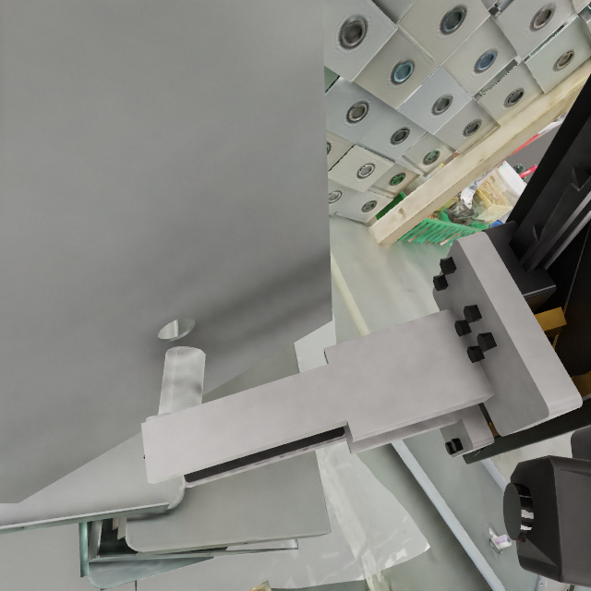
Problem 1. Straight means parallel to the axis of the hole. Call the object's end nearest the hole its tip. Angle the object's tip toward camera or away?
away

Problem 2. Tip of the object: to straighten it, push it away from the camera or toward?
Away

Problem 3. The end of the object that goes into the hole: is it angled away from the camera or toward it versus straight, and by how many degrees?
Toward the camera, 4°

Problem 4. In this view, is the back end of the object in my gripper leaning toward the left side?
Yes

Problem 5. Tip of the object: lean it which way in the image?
Left

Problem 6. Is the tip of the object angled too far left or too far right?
Too far right
